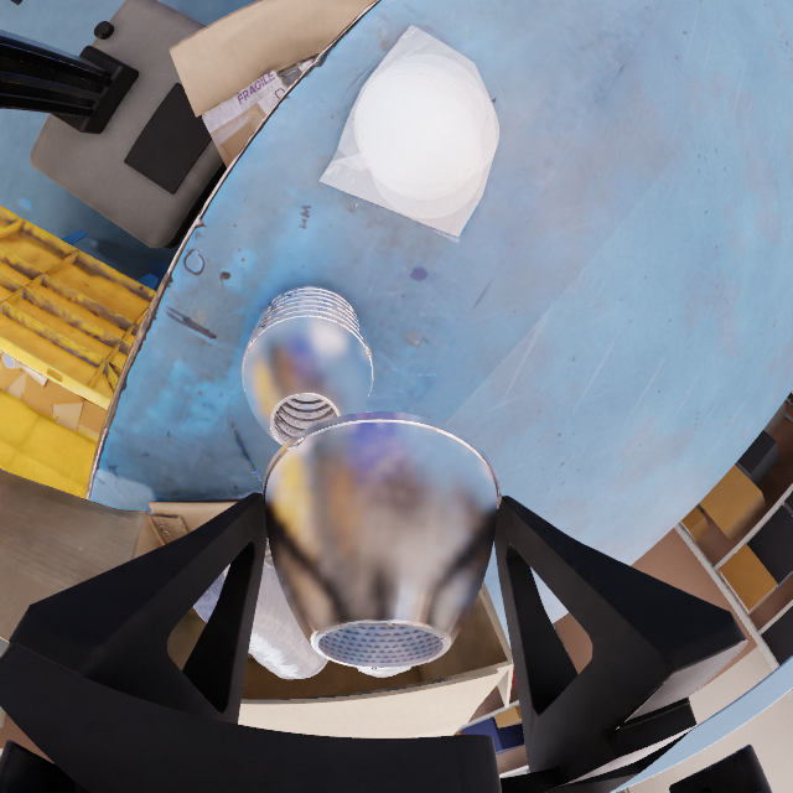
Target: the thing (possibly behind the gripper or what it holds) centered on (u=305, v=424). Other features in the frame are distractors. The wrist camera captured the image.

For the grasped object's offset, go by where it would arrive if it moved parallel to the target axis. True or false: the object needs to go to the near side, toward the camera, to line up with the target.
False
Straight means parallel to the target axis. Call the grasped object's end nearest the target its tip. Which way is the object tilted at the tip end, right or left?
Right
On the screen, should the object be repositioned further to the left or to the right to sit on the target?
It should be repositioned further to the left.
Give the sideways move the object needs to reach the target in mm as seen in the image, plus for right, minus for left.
-24.0 mm
